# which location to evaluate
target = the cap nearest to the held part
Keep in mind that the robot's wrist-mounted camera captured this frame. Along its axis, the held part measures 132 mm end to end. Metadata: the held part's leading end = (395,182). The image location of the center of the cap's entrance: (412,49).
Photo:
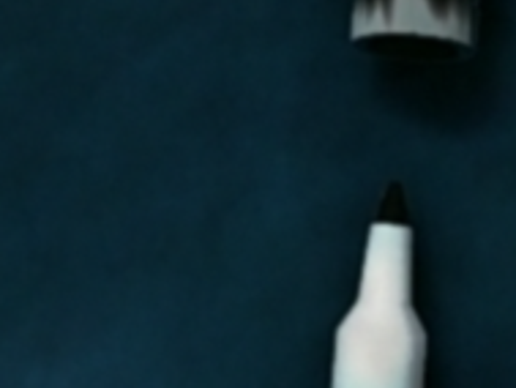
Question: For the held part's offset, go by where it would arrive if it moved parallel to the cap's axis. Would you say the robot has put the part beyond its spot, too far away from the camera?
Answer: Yes
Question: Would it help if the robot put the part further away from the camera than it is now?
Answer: No
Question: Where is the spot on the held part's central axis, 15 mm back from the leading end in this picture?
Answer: (385,294)
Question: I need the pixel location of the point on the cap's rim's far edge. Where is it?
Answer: (411,59)
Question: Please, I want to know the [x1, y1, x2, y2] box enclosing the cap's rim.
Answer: [364, 36, 461, 60]
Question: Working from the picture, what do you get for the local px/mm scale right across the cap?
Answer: 7.9
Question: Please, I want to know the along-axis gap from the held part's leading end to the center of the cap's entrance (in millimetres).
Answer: 17.7
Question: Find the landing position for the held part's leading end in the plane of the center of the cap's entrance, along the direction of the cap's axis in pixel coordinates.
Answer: (408,52)
